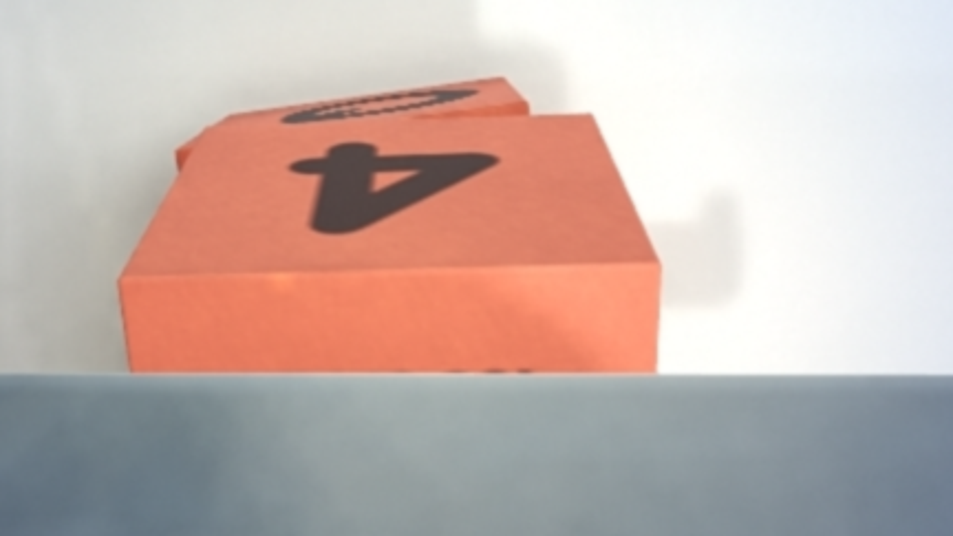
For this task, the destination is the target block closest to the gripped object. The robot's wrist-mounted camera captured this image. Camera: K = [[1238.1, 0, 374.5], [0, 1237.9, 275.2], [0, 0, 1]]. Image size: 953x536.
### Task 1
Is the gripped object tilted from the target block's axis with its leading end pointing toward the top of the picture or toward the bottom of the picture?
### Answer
up

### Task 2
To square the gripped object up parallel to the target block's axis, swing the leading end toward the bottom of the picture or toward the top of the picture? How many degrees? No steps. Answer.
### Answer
down, 10°

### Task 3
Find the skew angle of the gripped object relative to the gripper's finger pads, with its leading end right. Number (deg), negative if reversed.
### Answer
-1

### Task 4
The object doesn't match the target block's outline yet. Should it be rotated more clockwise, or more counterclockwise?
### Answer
It should be rotated more counterclockwise.

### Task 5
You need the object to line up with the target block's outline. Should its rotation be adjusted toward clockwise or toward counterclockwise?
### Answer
It should be adjusted toward counterclockwise.

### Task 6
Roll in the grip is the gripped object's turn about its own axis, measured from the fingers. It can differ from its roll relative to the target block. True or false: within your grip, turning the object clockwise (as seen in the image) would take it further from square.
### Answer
False

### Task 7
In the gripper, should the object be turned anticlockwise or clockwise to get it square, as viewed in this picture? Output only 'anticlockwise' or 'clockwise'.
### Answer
clockwise

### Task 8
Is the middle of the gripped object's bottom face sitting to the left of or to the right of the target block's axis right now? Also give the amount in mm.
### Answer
right, 4 mm

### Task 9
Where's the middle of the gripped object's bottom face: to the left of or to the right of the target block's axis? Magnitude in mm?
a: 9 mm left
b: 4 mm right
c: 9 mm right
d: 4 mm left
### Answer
b

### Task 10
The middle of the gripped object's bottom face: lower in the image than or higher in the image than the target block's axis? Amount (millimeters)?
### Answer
higher, 2 mm

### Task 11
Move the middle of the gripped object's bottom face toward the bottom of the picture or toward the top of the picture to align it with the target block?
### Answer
down
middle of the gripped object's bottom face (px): x=404, y=296
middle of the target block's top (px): x=374, y=297
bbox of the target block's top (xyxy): [170, 97, 569, 481]
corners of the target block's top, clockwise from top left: x=170, y=148, x=528, y=97, x=569, y=439, x=232, y=481
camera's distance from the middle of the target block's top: 17.5 cm
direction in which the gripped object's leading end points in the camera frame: [0.04, -0.39, 0.92]

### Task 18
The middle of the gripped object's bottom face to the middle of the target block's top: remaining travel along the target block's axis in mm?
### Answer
Unclear when looking along the axis: probably 6 to 24 mm. A look from the side would settle it.
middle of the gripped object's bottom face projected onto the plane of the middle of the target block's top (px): x=405, y=282
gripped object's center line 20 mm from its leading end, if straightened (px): x=402, y=337
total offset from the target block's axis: 5 mm
